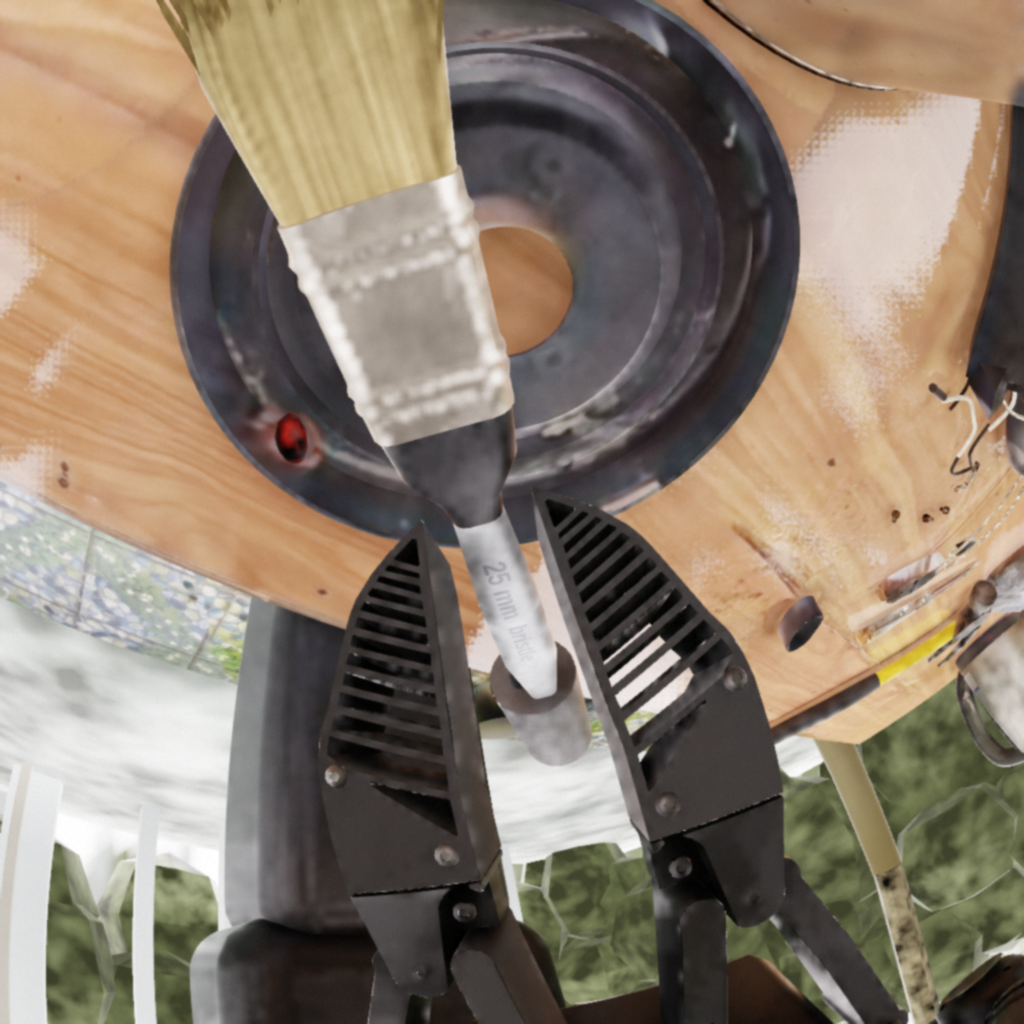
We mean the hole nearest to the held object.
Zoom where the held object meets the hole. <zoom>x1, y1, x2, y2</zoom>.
<zoom>440, 580, 620, 760</zoom>
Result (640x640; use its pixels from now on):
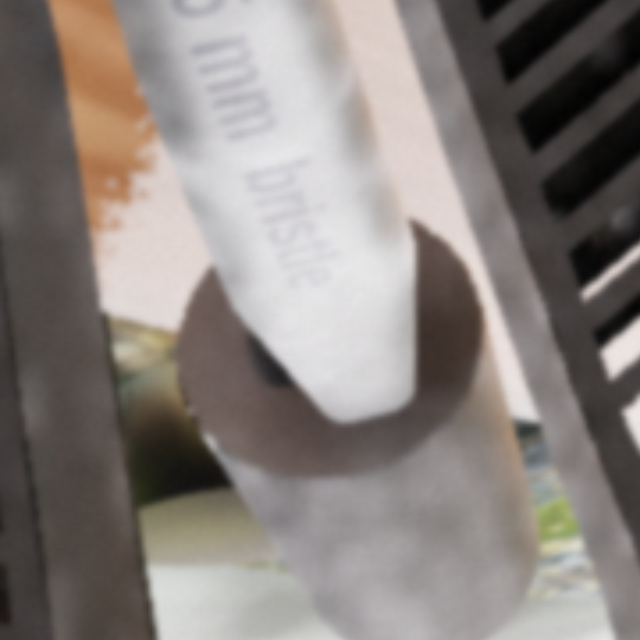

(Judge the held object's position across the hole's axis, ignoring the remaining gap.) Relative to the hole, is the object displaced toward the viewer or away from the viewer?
Toward the viewer

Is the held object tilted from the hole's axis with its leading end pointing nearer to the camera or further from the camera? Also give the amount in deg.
5.5° further

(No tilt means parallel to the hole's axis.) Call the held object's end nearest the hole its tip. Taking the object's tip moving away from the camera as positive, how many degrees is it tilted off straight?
5.5°

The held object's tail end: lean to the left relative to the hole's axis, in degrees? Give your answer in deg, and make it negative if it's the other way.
-0.5

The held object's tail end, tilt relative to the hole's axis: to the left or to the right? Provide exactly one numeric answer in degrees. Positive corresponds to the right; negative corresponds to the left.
0.5

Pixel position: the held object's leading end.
(365, 387)

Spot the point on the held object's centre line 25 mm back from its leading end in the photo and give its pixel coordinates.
(327, 286)

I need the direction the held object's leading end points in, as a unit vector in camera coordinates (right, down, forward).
[0.17, 0.62, 0.76]

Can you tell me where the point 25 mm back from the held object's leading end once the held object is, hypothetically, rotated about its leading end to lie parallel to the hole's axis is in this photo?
(314, 263)

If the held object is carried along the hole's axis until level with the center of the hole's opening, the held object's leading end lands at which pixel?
(371, 401)
